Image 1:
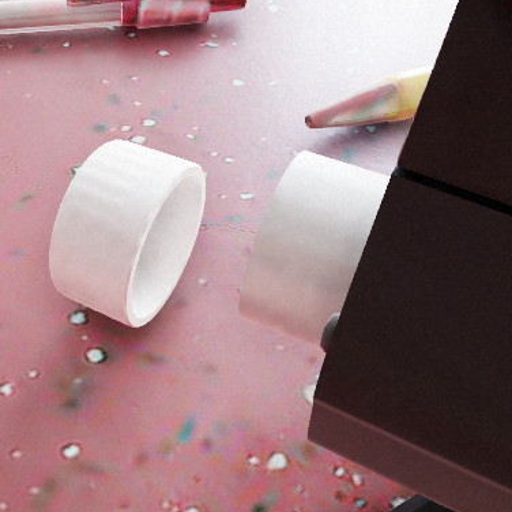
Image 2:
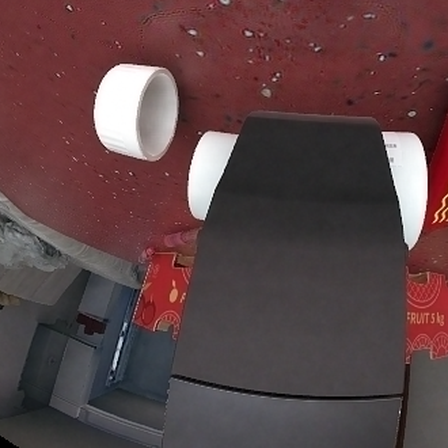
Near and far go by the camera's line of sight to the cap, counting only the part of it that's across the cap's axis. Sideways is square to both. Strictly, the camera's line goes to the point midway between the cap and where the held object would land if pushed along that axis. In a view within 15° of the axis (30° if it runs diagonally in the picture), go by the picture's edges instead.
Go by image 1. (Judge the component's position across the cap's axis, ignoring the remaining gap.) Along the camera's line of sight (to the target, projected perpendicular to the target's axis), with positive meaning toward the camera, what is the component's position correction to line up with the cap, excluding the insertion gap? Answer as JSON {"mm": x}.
{"mm": -14}
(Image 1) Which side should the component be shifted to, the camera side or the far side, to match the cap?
The far side, 14 mm.
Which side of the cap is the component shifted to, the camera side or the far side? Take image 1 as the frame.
The camera side, 14 mm.
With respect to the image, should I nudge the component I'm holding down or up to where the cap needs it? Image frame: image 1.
down
